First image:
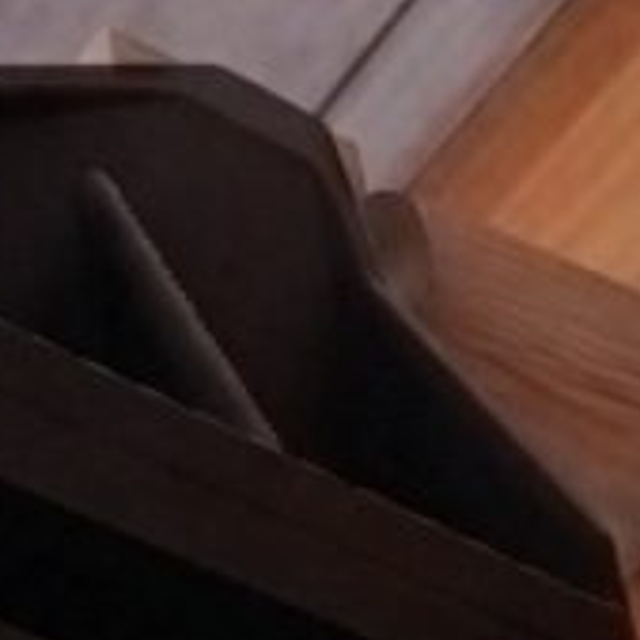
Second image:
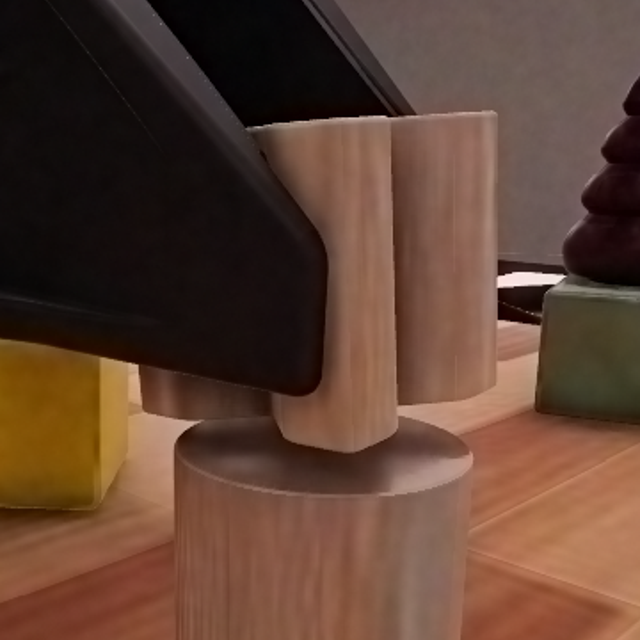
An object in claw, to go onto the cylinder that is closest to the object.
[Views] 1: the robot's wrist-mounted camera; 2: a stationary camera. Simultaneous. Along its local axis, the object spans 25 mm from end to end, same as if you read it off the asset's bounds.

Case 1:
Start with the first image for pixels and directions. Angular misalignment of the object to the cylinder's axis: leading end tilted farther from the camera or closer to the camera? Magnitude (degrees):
Farther, 4°
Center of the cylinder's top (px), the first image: (337, 341)
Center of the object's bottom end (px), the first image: (295, 330)
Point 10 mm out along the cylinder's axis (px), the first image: (236, 302)
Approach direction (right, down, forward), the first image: [0.83, 0.32, 0.45]
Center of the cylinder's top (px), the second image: (321, 442)
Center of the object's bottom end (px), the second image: (320, 398)
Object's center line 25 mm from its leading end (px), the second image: (307, 124)
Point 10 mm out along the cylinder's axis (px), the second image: (325, 339)
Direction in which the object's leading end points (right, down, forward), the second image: [0.07, 0.96, 0.25]
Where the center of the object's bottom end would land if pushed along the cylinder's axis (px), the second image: (318, 441)
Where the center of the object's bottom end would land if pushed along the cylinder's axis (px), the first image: (337, 346)

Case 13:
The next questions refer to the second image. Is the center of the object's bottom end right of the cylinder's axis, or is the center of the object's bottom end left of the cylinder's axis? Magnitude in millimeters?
Left, 0.3 mm
